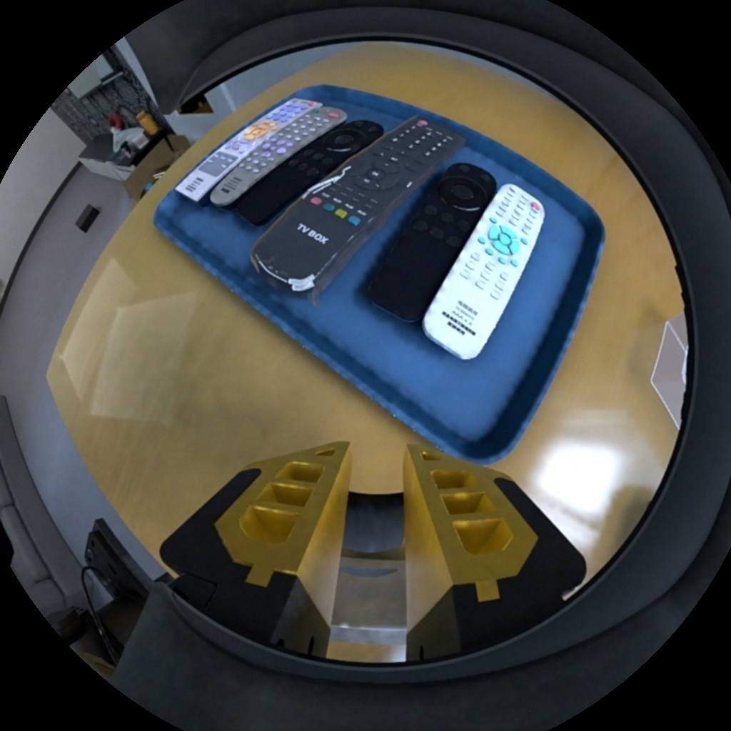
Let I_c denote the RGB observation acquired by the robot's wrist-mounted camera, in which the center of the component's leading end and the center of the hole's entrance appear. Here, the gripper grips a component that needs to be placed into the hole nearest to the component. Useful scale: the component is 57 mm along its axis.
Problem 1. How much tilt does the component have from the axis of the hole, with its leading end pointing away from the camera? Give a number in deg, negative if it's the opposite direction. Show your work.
If it were straight, the component would be seen about 36° from end-on
It's seen about 20° from end-on
Its back end leans 36 - 20 = 16° toward the camera, so its leading end points away from the camera
=> 16

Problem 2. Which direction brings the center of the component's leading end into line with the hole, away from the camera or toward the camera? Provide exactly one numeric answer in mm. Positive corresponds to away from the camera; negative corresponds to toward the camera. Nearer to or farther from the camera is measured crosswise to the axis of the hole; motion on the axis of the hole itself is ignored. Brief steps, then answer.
Leading end at (366, 547), hole at (365, 572)
Gap along the axis ≈ 23.6 mm
Pushed straight in, it lands at (364, 569)
Its miss has a component of 2.9 px away from the camera
Scale that way ≈ 1.39 px/mm
Offset = 2.9 / 1.39 = 2.1 mm
=> -2.1

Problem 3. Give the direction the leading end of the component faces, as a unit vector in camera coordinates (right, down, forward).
[-0.02, 0.83, 0.55]
